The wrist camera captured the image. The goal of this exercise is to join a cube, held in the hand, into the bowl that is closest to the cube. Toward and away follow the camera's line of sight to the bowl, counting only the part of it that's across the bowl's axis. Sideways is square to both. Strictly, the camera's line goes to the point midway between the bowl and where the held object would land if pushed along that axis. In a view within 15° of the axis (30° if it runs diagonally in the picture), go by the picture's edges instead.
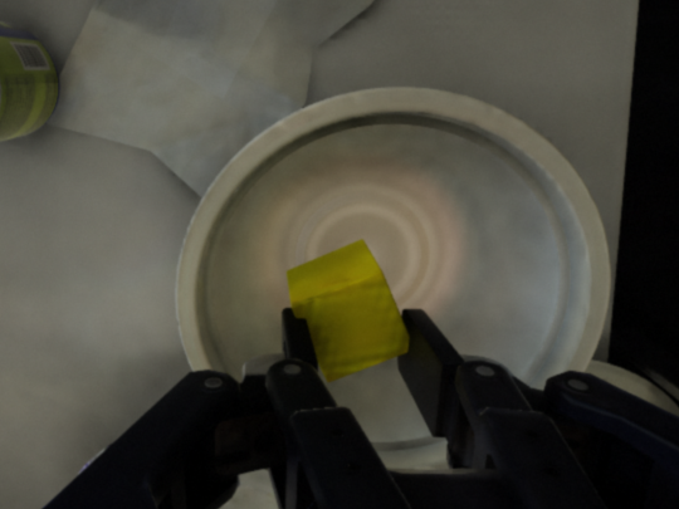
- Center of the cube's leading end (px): (339, 289)
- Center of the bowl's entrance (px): (387, 306)
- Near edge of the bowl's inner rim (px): (318, 128)
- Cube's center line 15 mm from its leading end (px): (346, 308)
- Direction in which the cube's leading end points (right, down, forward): [0.01, -0.30, 0.95]
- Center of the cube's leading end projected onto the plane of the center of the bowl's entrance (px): (338, 286)
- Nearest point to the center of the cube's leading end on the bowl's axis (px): (389, 310)
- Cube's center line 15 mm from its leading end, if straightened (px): (344, 307)

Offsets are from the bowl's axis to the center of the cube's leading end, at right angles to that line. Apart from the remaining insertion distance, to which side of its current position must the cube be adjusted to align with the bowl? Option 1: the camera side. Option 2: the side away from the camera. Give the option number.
2

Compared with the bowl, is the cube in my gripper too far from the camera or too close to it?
It's too close to the camera.

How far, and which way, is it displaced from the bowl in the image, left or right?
13.6 mm left

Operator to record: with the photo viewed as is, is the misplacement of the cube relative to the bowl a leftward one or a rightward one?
Leftward

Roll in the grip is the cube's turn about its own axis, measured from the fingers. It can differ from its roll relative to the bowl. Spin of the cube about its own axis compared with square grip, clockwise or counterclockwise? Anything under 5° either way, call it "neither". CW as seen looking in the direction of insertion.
Counterclockwise

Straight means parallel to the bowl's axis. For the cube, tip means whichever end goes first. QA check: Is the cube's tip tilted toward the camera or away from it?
The tip is tilted 2° toward the camera.

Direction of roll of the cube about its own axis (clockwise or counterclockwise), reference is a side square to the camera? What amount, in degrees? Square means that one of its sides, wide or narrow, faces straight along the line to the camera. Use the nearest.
4° counterclockwise
